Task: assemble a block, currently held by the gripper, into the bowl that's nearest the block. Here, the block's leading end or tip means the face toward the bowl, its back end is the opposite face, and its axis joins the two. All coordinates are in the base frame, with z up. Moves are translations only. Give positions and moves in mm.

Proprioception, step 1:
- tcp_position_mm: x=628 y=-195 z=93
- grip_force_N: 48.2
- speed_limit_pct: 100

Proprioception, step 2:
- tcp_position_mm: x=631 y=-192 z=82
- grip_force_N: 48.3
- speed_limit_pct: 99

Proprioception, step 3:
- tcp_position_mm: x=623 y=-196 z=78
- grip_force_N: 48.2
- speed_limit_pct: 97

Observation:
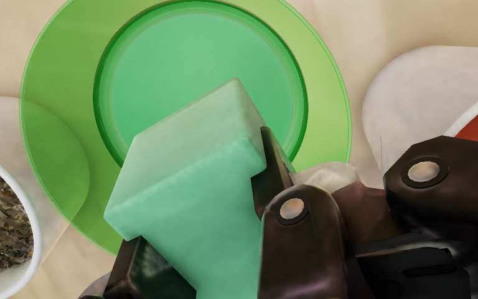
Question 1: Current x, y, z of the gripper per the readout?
x=623 y=-196 z=78
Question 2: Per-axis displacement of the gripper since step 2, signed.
x=-8 y=-4 z=-4
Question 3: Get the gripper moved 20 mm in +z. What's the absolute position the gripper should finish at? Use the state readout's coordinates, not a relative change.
x=623 y=-196 z=98
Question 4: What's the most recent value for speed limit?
97%
